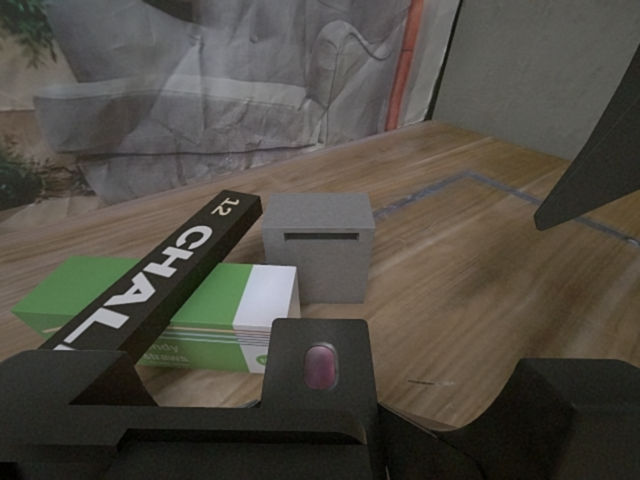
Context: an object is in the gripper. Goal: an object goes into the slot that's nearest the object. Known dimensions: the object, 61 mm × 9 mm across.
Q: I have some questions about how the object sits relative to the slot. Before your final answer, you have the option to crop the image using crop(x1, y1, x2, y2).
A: crop(160, 190, 450, 480)
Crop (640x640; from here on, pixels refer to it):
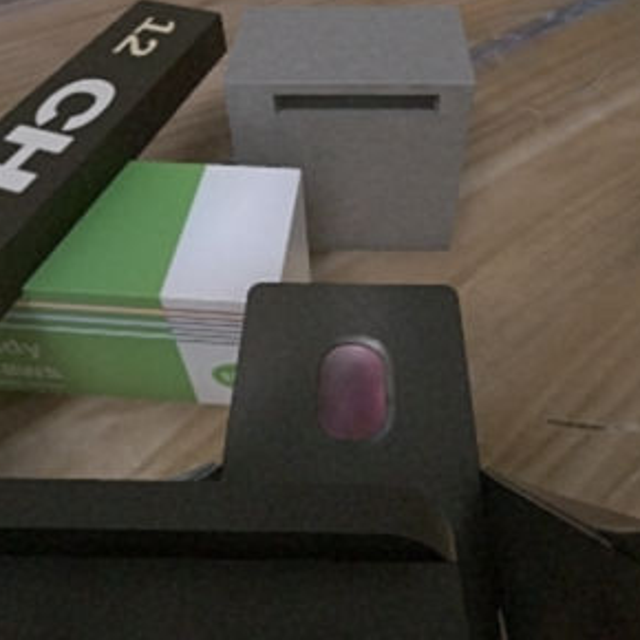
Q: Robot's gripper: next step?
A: Tilt the object's tail end 3.3° closer to the camera, pivoting on its leading end. Shift the object 9.4 mm closer to the camera. Then push it straight in.
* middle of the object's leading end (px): (353, 290)
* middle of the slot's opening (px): (356, 105)
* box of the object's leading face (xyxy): [251, 281, 454, 299]
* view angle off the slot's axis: 39.8°
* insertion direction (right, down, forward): [0.01, -0.65, 0.76]
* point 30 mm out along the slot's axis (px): (355, 161)
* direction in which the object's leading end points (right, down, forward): [0.01, -0.69, 0.72]
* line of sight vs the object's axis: 60.4°
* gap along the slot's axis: 74.5 mm
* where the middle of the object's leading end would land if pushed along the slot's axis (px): (355, 124)
